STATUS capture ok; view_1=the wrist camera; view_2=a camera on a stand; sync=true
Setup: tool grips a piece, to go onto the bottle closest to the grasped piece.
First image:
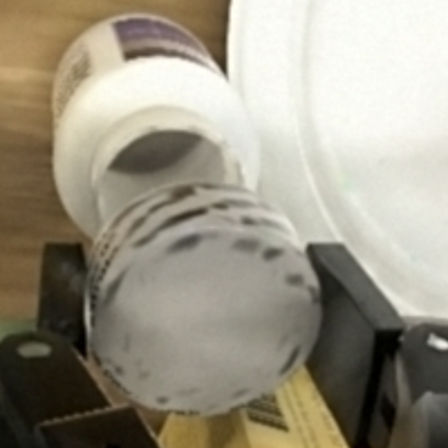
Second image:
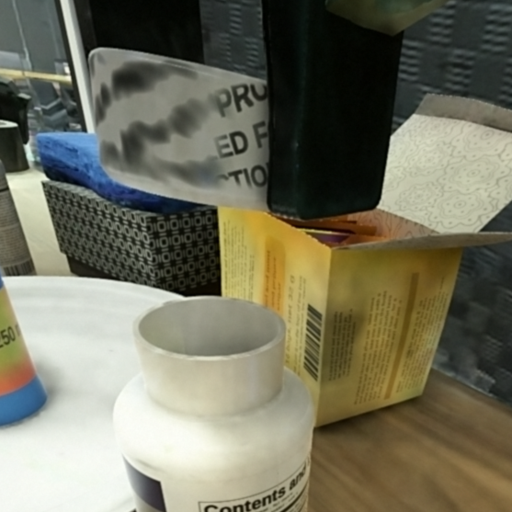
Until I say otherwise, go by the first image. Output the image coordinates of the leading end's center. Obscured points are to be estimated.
(194, 273)
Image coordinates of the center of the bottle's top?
(169, 198)
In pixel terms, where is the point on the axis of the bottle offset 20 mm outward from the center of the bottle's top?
(182, 237)
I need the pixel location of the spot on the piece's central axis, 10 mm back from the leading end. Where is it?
(201, 304)
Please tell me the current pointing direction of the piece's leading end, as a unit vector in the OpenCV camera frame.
[0.03, -0.37, 0.93]
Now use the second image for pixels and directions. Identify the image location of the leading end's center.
(218, 192)
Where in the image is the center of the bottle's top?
(212, 323)
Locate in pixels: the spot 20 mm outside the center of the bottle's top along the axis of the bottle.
(203, 221)
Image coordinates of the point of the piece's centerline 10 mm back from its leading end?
(219, 128)
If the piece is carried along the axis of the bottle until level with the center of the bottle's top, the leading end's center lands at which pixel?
(226, 314)
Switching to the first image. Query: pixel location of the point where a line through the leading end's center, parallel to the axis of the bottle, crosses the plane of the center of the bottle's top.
(177, 222)
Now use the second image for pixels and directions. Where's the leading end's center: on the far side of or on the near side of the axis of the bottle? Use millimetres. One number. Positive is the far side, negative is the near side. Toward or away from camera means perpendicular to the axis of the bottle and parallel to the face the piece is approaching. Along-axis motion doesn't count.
+4.5
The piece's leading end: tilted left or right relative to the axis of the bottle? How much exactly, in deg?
left, 5°
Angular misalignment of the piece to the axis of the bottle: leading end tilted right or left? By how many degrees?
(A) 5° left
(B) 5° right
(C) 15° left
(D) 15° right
A
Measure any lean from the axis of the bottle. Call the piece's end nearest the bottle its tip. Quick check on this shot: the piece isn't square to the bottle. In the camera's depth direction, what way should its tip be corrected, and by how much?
Away from the camera, 4°
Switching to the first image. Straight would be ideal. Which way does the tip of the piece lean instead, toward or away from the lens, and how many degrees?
Toward the lens, 6°
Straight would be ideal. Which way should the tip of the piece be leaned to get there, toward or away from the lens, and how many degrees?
Away from the lens, 6°
